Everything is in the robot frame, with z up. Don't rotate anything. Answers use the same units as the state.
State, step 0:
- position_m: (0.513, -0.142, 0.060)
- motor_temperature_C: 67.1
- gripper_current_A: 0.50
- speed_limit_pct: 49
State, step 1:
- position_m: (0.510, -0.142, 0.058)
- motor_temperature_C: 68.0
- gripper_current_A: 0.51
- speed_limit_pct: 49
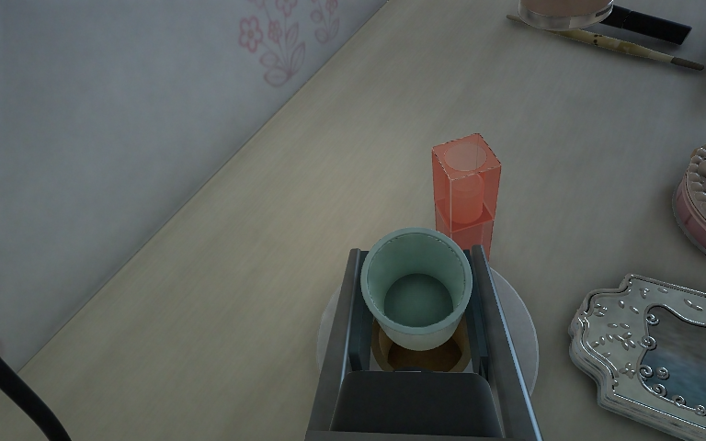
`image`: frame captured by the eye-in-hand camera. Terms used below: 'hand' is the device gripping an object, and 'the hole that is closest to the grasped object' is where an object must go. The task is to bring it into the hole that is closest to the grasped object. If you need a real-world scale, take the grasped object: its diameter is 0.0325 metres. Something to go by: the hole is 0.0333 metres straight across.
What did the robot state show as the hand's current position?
(0.510, -0.142, 0.058)
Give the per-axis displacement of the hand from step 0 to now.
(-0.003, 0.000, -0.002)
